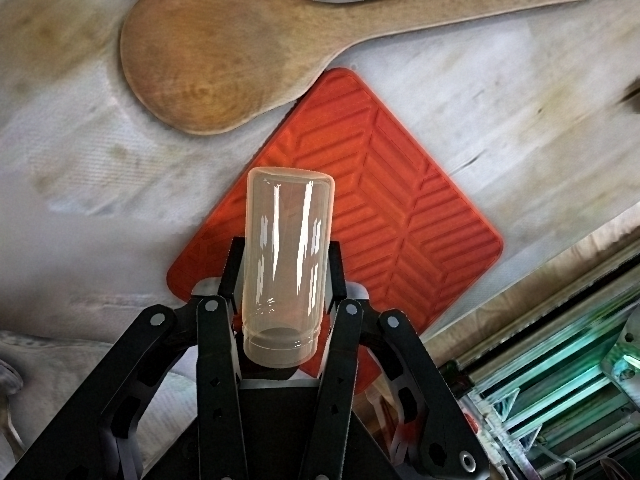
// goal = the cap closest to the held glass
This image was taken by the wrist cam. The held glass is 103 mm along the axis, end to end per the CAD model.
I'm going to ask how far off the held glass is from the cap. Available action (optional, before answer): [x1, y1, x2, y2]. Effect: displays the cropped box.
[90, 40, 470, 420]
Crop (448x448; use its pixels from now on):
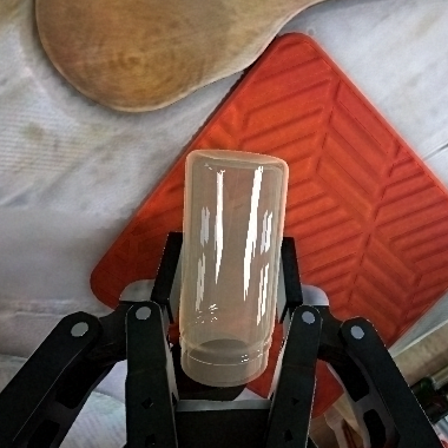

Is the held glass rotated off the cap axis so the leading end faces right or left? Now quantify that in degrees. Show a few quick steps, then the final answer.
Leading end at (225, 358)
50 mm back along its center line: (231, 265)
If it were straight, that would be at (219, 270)
The difference has a component of 13.1 px right
At about 2.08 px/mm, that's 13.1 / 2.08 = 6.3 mm
Its rear end leans asin(6.3 / 50) = 7° that way, so its leading end points left
Answer: 7° left

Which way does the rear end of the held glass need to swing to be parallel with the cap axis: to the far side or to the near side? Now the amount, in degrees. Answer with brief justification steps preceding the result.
Leading end at (225, 358)
50 mm back along its center line: (231, 265)
If it were straight, that would be at (219, 270)
The difference has a component of 4.5 px to the far side
At about 0.81 px/mm, that's 4.5 / 0.81 = 5.6 mm
Its rear end leans asin(5.6 / 50) = 6° that way, so its leading end points to the near side
Answer: 6° to the near side

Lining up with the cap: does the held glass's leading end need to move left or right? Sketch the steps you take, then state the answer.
Leading end at (225, 358), cap at (205, 358)
Gap along the axis ≈ 7.4 mm
Pushed straight in, it lands at (226, 369)
Its miss has a component of 19.7 px right
Scale that way ≈ 1.88 px/mm
Offset = 19.7 / 1.88 = 10.5 mm
Answer: left

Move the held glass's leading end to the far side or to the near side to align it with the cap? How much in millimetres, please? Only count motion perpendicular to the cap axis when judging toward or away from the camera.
11.7 mm to the far side

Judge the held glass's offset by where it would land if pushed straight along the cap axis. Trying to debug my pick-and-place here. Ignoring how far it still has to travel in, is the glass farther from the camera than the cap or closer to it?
Closer

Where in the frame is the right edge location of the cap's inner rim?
(247, 351)

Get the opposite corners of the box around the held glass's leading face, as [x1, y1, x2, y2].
[181, 336, 267, 387]

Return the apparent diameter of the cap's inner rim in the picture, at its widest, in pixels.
88

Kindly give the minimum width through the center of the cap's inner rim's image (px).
57

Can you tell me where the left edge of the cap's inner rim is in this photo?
(161, 365)

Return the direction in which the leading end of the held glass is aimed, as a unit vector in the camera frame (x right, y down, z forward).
[-0.09, 0.98, 0.15]

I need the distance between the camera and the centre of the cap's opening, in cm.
17.7 cm

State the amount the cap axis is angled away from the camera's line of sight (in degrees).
51

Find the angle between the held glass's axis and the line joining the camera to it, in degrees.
57

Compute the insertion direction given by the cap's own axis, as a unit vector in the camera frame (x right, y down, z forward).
[0.01, 0.96, 0.29]

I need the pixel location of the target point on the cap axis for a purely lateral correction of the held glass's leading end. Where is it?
(204, 347)
